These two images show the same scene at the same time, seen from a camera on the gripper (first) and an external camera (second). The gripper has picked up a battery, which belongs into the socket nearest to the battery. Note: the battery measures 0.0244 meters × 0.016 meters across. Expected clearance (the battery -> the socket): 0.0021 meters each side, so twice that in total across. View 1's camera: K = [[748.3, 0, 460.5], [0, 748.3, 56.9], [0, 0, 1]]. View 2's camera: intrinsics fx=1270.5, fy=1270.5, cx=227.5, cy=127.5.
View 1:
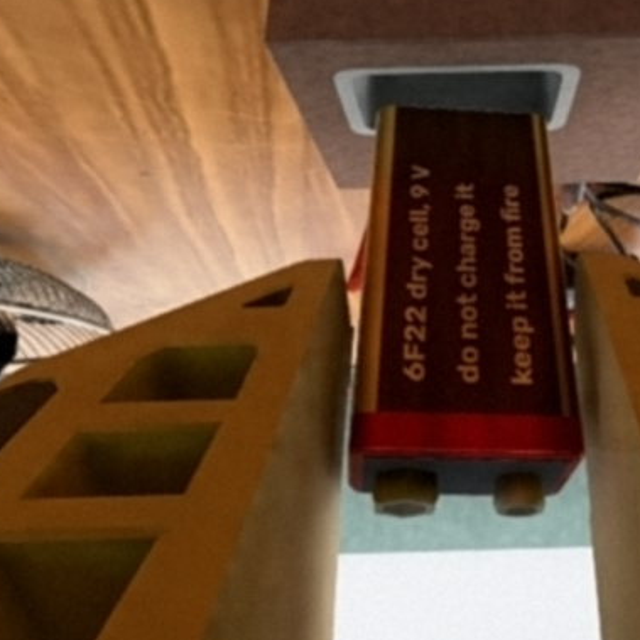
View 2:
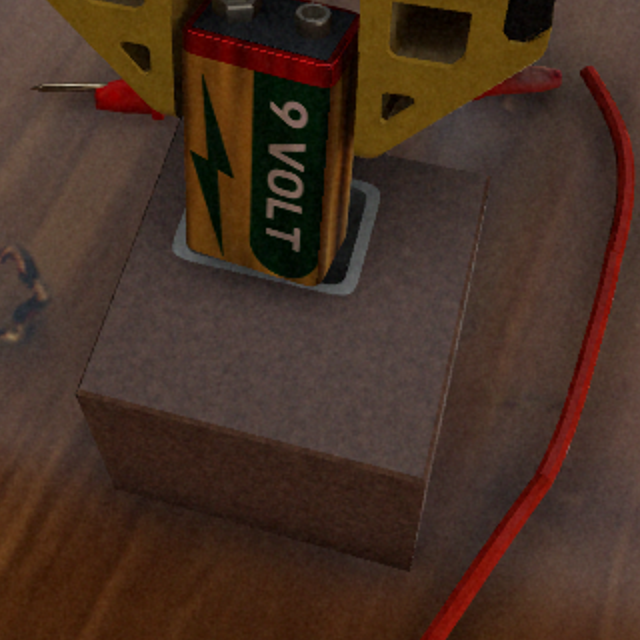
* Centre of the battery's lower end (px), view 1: (458, 140)
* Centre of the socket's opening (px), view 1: (457, 103)
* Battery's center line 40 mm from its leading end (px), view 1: (461, 424)
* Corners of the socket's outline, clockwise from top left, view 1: (348, 74), (565, 69), (550, 127), (366, 131)
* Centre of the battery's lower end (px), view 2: (266, 240)
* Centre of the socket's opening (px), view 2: (277, 220)
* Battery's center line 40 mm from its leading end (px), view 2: (273, 49)
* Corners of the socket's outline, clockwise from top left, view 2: (215, 157), (369, 189), (343, 288), (182, 251)
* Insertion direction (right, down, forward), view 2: [0.07, 0.57, 0.82]
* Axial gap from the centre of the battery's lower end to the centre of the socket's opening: 0.33 cm
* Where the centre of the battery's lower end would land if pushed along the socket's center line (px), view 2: (267, 250)
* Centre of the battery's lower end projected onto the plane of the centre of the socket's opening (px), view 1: (457, 119)

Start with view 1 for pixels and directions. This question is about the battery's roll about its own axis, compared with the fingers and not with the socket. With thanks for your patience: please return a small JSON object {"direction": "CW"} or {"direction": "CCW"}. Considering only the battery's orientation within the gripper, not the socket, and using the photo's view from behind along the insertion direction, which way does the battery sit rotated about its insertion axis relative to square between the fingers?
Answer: {"direction": "CW"}

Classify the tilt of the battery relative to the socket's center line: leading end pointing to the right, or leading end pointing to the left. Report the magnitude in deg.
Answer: Right, 1°

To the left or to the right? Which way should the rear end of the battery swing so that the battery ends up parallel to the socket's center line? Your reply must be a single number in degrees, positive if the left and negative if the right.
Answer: -1

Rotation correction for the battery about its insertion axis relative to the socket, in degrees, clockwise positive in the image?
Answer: -6

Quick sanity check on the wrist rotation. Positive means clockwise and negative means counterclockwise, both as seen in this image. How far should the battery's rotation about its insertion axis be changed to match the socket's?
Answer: -6°

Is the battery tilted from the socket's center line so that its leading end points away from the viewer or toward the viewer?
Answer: Away

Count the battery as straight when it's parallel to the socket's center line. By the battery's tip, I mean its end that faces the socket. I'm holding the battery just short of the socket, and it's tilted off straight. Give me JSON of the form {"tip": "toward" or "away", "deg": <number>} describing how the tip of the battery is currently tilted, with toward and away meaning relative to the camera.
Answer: {"tip": "away", "deg": 17}

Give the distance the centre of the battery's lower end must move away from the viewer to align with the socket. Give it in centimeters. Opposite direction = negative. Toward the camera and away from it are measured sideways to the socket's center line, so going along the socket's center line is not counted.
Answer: -0.61
